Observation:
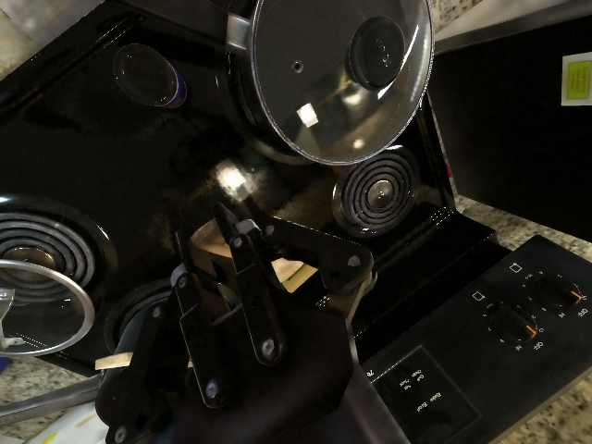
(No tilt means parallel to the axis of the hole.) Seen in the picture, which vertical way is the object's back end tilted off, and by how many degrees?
Down, 9°

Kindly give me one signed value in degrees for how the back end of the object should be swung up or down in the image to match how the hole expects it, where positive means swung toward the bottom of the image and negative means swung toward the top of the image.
-9°

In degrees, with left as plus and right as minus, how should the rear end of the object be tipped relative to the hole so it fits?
+7°

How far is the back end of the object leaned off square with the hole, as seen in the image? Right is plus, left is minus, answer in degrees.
7°

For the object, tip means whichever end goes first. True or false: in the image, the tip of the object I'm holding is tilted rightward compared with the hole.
False

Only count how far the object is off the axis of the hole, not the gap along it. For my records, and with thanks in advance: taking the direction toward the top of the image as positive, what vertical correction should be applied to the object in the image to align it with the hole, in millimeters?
+4.8 mm

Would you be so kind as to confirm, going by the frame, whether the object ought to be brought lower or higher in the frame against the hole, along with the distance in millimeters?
Higher, 4.8 mm
